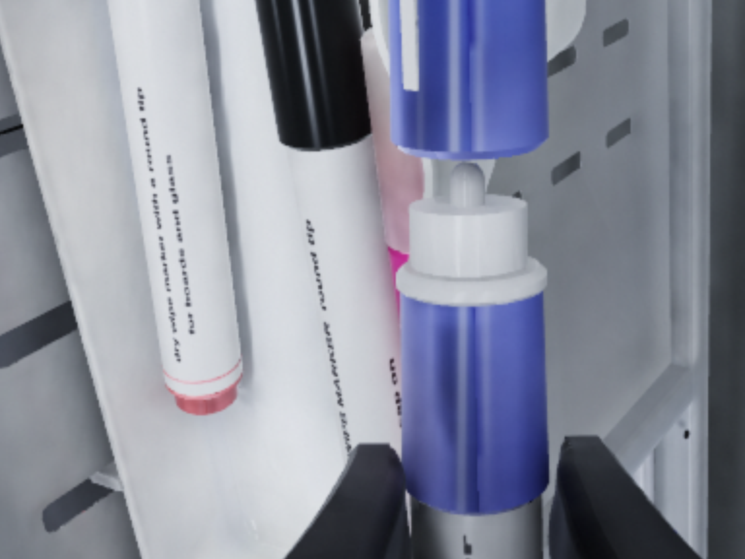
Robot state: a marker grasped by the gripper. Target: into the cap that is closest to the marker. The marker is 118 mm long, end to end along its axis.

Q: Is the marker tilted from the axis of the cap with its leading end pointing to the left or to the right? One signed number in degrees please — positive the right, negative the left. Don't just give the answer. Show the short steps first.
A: Leading end at (466, 161)
30 mm back along its center line: (472, 414)
If it were straight, that would be at (472, 406)
The difference has a component of 0.5 px to the left
At about 8.43 px/mm, that's 0.5 / 8.43 = 0.1 mm
Its tail end leans asin(0.1 / 30) = 0° that way
Answer: 0
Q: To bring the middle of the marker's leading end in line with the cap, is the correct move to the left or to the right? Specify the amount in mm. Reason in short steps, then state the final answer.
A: Leading end at (466, 161), cap at (470, 145)
Gap along the axis ≈ 2.0 mm
Pushed straight in, it lands at (466, 144)
Its miss has a component of 3.7 px to the left
Scale that way ≈ 8.96 px/mm
Offset = 3.7 / 8.96 = 0.4 mm
Answer: Right, 0.4 mm
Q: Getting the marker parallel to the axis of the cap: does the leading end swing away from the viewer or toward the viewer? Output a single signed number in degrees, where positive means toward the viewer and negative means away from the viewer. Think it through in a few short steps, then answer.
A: Leading end at (466, 161)
30 mm back along its center line: (472, 414)
If it were straight, that would be at (472, 406)
The difference has a component of 8.5 px toward the viewer
At about 3.8 px/mm, that's 8.5 / 3.8 = 2.2 mm
Its tail end leans asin(2.2 / 30) = 4° that way, so its leading end points away from the viewer
Answer: 4
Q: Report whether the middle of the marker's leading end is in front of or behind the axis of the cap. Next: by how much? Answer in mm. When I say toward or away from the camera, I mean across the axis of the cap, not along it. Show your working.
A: Leading end at (466, 161), cap at (470, 145)
Gap along the axis ≈ 2.0 mm
Pushed straight in, it lands at (466, 144)
Its miss has a component of 1.4 px away from the viewer
Scale that way ≈ 1.74 px/mm
Offset = 1.4 / 1.74 = 0.8 mm
Answer: Behind, 0.8 mm
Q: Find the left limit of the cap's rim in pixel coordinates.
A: (403, 147)
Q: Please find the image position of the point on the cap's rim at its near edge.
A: (470, 159)
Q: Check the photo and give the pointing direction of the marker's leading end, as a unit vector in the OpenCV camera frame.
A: [-0.03, -0.98, -0.17]
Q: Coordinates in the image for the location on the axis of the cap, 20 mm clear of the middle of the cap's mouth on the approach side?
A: (473, 314)
